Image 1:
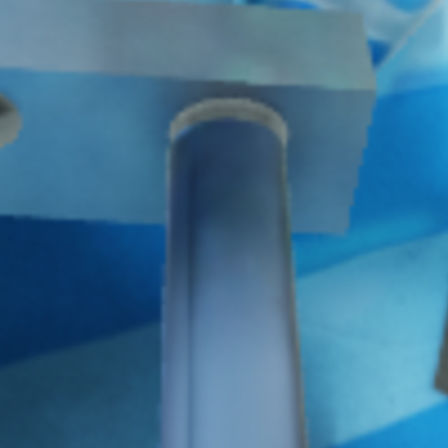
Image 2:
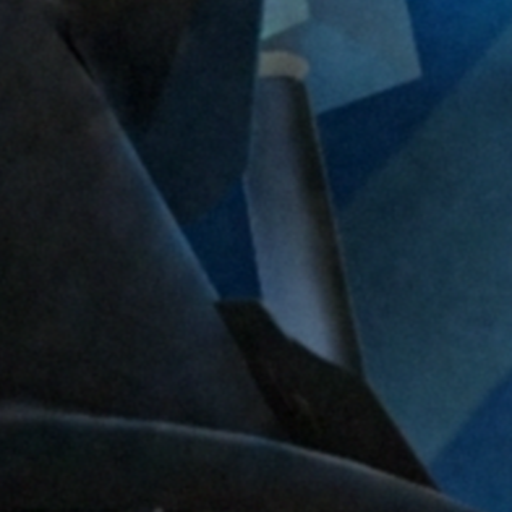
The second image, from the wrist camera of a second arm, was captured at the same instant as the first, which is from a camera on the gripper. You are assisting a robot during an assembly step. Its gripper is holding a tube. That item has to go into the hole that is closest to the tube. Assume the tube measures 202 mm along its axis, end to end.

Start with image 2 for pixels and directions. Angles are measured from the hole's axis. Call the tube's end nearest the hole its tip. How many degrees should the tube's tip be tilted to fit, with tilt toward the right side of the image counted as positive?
3°
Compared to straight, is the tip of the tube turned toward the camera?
Yes
